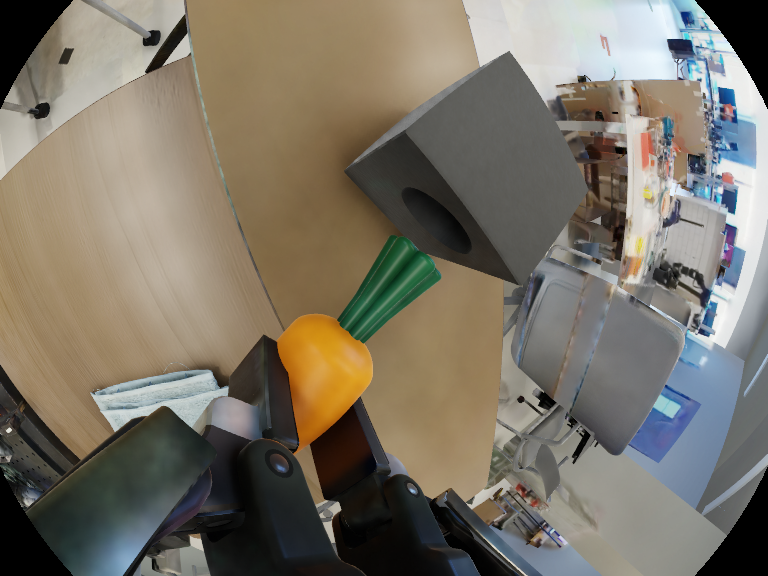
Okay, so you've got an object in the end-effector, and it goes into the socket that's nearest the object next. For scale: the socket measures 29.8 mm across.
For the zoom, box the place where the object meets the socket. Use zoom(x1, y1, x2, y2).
zoom(250, 150, 570, 470)
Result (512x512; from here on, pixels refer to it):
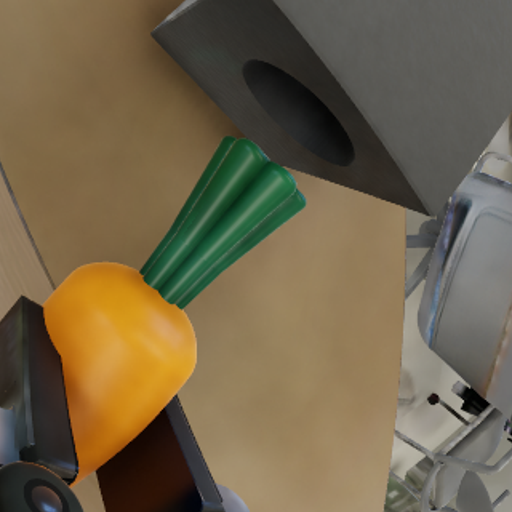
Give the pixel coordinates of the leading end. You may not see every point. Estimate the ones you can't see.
(270, 164)
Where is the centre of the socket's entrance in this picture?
(296, 114)
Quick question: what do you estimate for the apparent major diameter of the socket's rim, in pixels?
148 px
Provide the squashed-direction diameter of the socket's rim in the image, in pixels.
47 px
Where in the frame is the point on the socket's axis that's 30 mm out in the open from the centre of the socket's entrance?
(195, 223)
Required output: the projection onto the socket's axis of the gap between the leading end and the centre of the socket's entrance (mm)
12.1 mm
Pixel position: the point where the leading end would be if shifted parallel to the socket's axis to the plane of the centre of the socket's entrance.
(311, 120)
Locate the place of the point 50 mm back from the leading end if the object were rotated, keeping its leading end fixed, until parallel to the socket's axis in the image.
(93, 354)
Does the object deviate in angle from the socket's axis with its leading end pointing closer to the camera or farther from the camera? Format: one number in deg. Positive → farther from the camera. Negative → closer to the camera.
0
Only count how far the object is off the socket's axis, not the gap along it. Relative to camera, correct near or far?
Far
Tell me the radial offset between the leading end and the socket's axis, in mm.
4.6 mm
